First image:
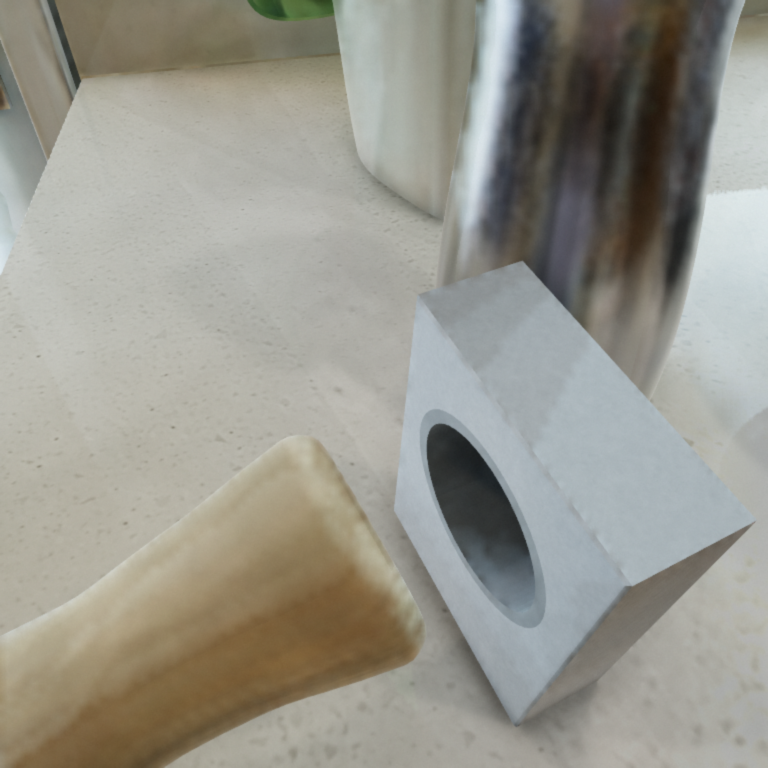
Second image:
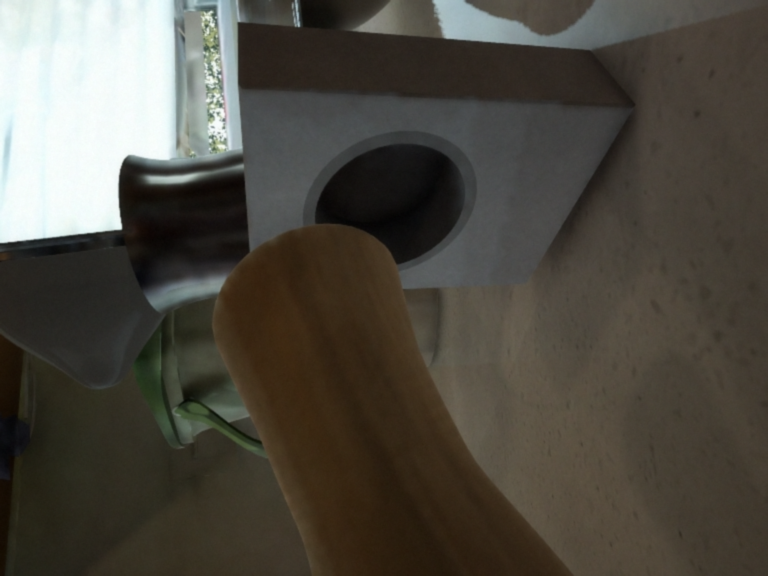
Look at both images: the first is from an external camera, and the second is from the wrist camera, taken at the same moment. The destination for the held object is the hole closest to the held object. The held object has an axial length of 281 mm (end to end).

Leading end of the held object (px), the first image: [372, 528]
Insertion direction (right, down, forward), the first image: [0.90, -0.32, 0.31]
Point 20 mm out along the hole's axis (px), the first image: [398, 550]
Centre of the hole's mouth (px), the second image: [390, 213]
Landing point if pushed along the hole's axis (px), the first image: [507, 470]
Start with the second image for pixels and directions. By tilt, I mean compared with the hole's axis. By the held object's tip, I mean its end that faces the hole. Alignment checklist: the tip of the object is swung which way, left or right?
left
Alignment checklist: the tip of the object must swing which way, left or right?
right
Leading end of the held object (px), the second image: [302, 291]
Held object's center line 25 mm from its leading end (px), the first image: [251, 602]
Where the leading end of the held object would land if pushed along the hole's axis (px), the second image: [293, 201]
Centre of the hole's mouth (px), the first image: [475, 516]
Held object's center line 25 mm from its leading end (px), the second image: [342, 383]
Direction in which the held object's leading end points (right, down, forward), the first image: [0.86, -0.50, 0.15]
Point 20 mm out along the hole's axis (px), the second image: [405, 268]
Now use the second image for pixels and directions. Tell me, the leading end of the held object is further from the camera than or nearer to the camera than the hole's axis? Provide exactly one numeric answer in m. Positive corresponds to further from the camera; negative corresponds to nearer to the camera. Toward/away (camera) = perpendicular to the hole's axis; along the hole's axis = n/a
-0.0107
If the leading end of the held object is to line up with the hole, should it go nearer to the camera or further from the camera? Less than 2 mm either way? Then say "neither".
Further
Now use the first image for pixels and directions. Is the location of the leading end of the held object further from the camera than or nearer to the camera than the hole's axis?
Nearer
